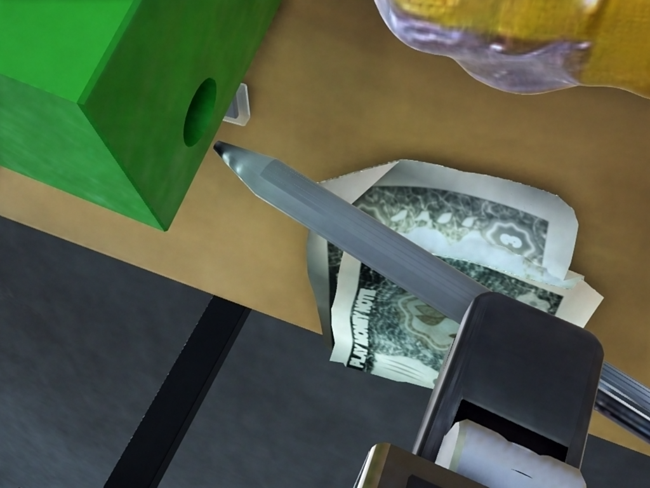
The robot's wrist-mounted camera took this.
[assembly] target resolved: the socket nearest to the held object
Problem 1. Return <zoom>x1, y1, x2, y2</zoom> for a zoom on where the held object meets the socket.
<zoom>90, 0, 380, 290</zoom>
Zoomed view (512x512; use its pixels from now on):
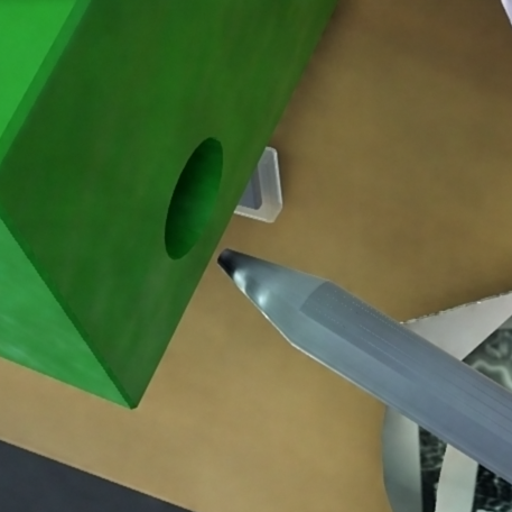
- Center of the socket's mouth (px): (194, 199)
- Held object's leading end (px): (223, 256)
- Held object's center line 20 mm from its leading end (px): (376, 352)
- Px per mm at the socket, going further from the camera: 3.1
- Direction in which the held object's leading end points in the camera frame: [-0.82, -0.52, 0.25]
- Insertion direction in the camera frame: [-0.92, -0.36, 0.12]
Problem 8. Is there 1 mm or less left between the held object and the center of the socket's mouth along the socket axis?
No
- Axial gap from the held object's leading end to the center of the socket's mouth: 5.4 mm
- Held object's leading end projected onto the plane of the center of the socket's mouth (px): (176, 239)
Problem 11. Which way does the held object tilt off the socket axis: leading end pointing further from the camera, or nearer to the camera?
Further
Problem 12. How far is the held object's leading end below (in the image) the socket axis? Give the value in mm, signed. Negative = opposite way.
4.6
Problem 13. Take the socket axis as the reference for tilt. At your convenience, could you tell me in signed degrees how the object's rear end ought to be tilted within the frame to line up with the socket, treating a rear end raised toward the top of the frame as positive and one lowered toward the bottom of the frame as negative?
+10°
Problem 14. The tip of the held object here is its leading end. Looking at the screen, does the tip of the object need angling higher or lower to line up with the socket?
Lower
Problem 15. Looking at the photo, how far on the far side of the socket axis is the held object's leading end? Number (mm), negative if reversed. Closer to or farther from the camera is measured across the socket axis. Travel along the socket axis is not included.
-1.1
